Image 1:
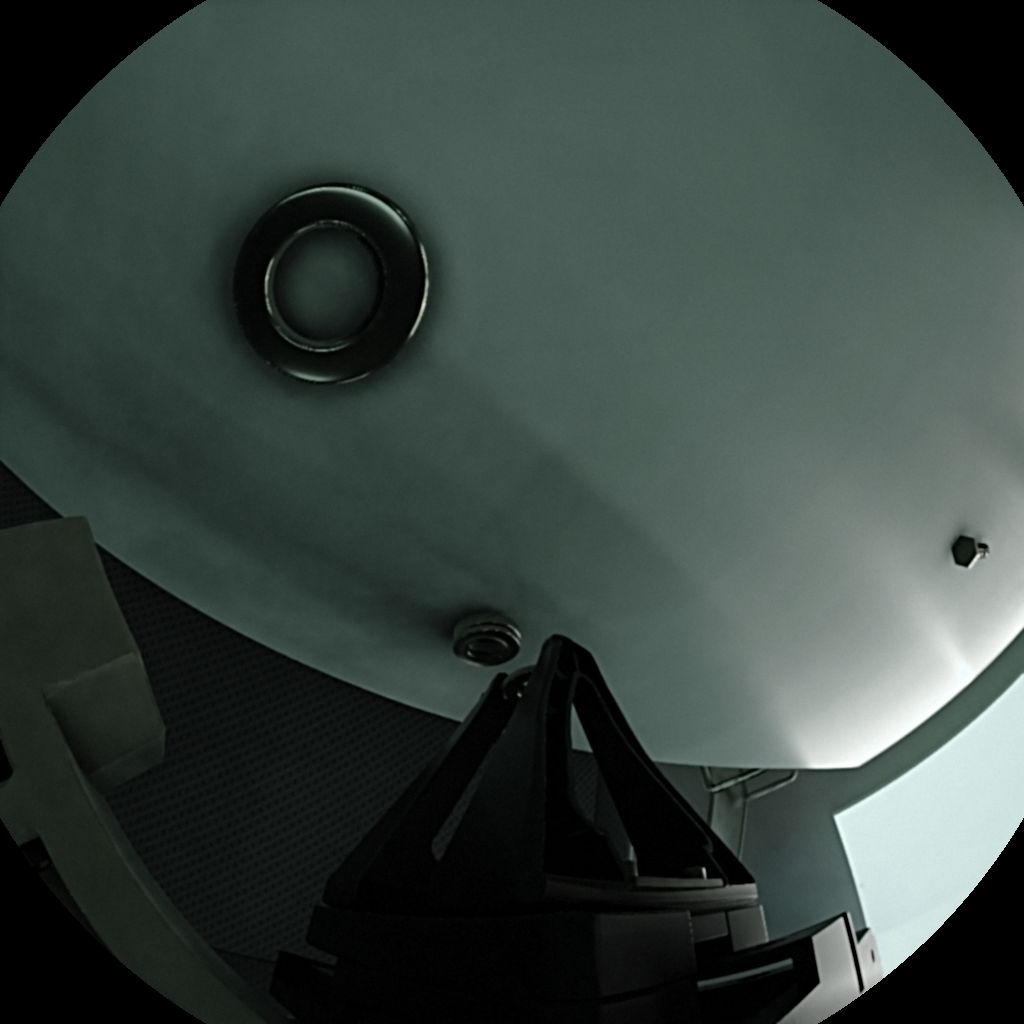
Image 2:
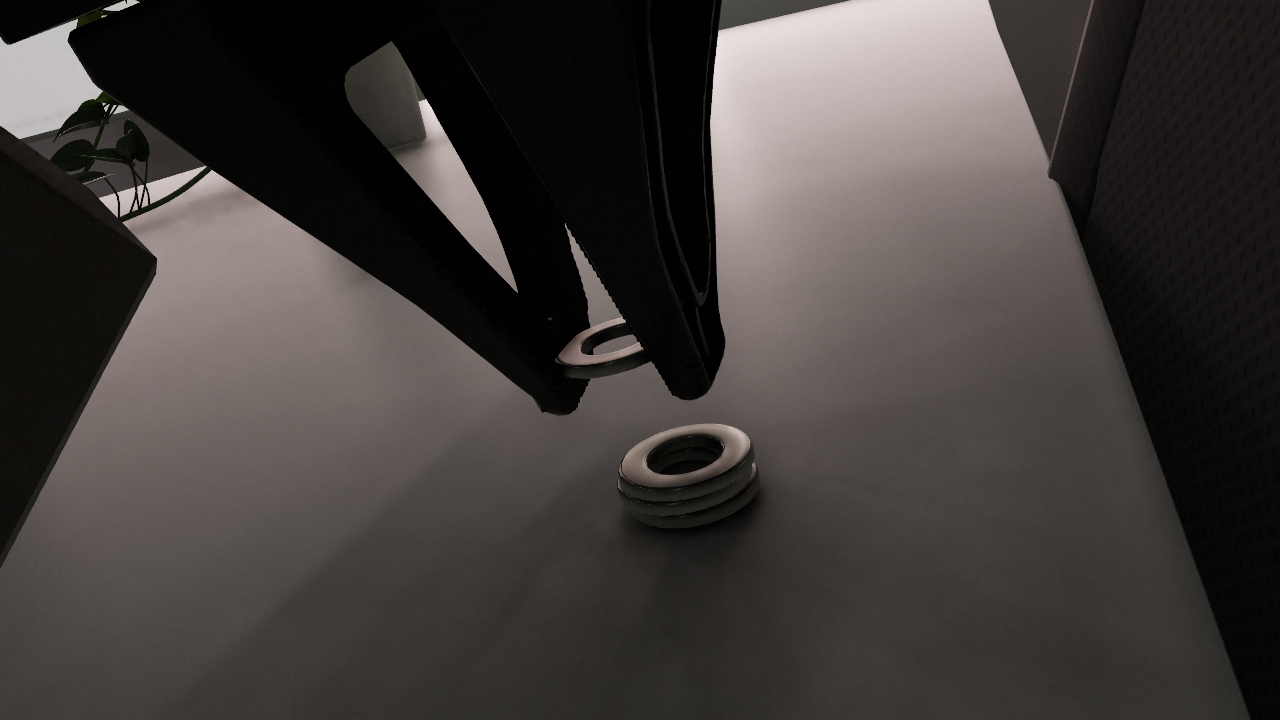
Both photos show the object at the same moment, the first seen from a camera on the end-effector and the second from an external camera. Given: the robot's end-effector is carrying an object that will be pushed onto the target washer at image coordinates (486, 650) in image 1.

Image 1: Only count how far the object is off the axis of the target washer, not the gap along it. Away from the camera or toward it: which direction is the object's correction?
Away from the camera.
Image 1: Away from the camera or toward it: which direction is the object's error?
Toward the camera.
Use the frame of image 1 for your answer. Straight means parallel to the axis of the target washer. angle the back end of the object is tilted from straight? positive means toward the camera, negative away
+3°
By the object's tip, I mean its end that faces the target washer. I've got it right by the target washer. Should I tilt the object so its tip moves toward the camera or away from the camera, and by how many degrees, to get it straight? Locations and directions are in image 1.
Tip toward the camera, 3°
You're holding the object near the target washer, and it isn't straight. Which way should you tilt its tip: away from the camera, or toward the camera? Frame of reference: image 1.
toward
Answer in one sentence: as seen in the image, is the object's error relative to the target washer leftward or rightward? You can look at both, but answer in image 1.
Its error is rightward.
